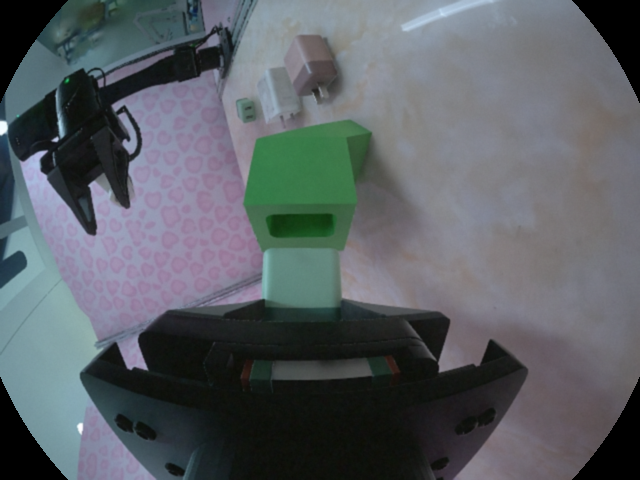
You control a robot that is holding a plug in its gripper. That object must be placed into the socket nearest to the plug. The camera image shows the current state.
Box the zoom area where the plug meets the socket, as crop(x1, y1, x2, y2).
crop(220, 170, 400, 350)
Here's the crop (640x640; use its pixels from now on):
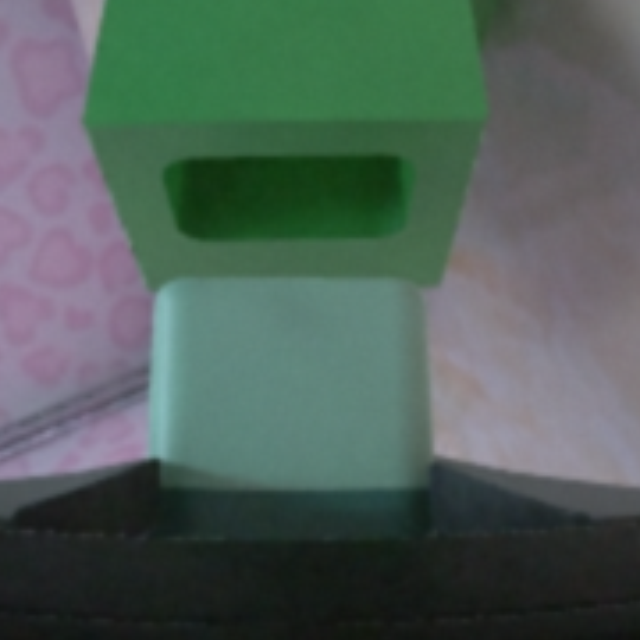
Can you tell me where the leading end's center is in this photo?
(290, 301)
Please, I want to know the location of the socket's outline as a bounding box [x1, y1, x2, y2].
[156, 154, 418, 241]
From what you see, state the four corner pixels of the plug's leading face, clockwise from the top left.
(155, 272), (426, 273), (404, 325), (176, 324)
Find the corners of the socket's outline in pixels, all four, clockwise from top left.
(156, 158), (418, 154), (404, 237), (180, 241)
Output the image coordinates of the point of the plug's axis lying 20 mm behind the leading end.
(290, 424)
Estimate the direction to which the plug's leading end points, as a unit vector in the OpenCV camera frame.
[-0.02, -0.92, 0.38]
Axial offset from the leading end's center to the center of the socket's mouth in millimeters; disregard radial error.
19.9 mm
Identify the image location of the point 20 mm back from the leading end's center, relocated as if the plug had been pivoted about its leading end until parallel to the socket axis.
(292, 421)
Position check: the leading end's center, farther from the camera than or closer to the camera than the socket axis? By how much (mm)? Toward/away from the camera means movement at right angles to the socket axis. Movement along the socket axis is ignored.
1.6 mm closer
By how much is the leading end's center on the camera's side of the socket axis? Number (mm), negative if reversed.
1.6
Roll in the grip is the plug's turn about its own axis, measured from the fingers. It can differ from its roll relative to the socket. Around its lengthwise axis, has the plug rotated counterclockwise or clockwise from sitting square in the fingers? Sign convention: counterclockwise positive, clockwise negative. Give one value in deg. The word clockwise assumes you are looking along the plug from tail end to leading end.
0
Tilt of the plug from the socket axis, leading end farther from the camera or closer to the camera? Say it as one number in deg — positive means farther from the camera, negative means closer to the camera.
-6
